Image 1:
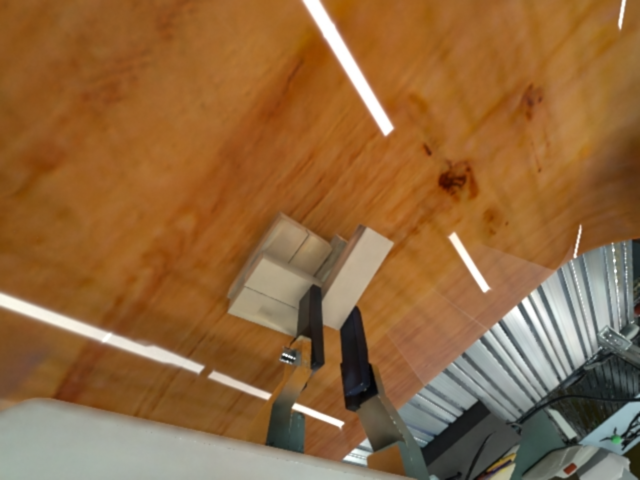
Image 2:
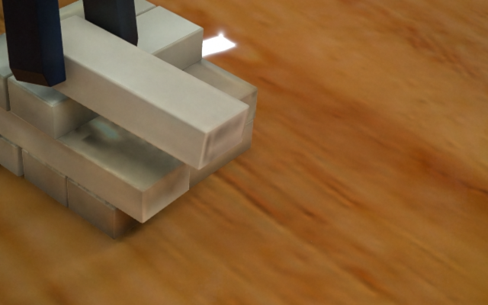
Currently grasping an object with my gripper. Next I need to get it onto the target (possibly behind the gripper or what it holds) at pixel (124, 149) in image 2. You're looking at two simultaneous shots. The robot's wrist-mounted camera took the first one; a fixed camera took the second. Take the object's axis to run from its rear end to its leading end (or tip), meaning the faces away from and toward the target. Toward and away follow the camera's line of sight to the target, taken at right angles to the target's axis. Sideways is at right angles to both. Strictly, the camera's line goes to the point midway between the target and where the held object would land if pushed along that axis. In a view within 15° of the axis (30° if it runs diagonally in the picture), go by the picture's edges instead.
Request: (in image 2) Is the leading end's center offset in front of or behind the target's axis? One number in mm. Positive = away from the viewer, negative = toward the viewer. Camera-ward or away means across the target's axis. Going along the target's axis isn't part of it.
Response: +0.7

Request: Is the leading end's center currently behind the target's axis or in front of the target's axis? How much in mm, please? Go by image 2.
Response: 0.7 mm behind

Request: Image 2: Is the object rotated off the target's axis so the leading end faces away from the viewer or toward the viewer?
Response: Toward

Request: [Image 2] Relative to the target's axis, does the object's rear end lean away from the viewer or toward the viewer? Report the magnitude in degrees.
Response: 3° away

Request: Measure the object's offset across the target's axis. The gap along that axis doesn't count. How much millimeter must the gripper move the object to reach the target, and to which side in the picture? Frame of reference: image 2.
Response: 2.1 mm to the left

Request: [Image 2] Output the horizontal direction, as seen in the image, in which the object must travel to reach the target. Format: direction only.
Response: left

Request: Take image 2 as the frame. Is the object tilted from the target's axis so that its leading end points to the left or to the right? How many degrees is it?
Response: 7° left

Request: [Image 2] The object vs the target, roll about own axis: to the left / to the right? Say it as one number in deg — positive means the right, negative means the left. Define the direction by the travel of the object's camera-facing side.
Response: +3

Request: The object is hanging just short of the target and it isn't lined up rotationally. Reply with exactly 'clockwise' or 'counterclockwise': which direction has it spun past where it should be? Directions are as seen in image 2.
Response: counterclockwise
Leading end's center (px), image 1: (345, 273)
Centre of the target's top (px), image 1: (339, 265)
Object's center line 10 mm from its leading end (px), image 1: (350, 278)
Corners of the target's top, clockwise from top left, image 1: (341, 238), (363, 252), (336, 288), (314, 278)
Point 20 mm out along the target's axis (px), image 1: (348, 277)
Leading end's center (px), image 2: (130, 106)
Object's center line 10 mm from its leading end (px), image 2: (134, 80)
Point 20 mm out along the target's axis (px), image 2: (124, 101)
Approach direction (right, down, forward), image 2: [-0.07, 0.78, 0.62]
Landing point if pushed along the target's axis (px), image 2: (130, 147)
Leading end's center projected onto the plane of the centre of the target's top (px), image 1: (338, 263)

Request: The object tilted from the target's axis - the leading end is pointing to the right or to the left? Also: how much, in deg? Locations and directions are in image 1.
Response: 0°

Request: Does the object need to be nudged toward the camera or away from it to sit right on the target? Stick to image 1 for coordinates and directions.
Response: Away from it
